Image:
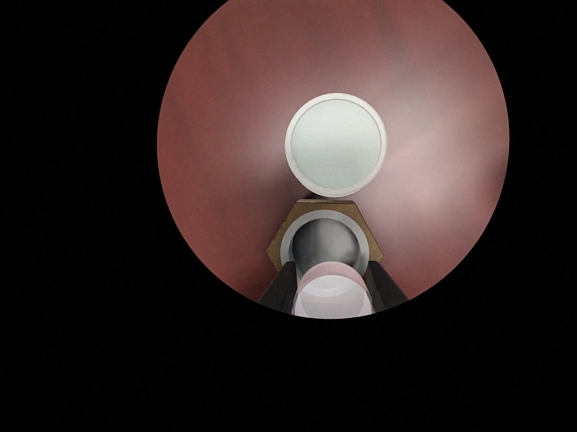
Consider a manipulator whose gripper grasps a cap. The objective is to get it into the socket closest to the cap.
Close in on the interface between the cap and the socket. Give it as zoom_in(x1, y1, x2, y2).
zoom_in(170, 130, 430, 390)
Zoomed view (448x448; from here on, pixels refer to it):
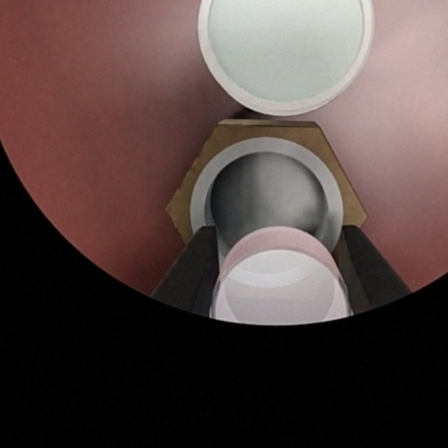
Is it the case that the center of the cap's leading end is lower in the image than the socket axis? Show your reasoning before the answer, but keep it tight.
Leading end at (279, 285), socket at (265, 213)
Gap along the axis ≈ 9.4 mm
Pushed straight in, it lands at (279, 273)
Its miss has a component of 60.5 px toward the bottom of the picture
Scale that way ≈ 4.42 px/mm
Offset = 60.5 / 4.42 = 13.7 mm
So: Yes
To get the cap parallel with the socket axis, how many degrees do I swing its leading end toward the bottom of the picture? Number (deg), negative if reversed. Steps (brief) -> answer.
Leading end at (279, 285)
20 mm back along its center line: (280, 309)
If it were straight, that would be at (279, 315)
The difference has a component of 5.9 px toward the top of the picture
At about 5.36 px/mm, that's 5.9 / 5.36 = 1.1 mm
Its rear end leans asin(1.1 / 20) = 3° that way, so its leading end points toward the bottom of the picture
So: -3
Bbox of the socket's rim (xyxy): [204, 151, 328, 274]
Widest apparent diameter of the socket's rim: 125 px
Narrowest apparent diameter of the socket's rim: 122 px
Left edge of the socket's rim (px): (203, 211)
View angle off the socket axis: 10°
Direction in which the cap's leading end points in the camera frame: [0.09, -0.03, 1.00]
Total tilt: 3°
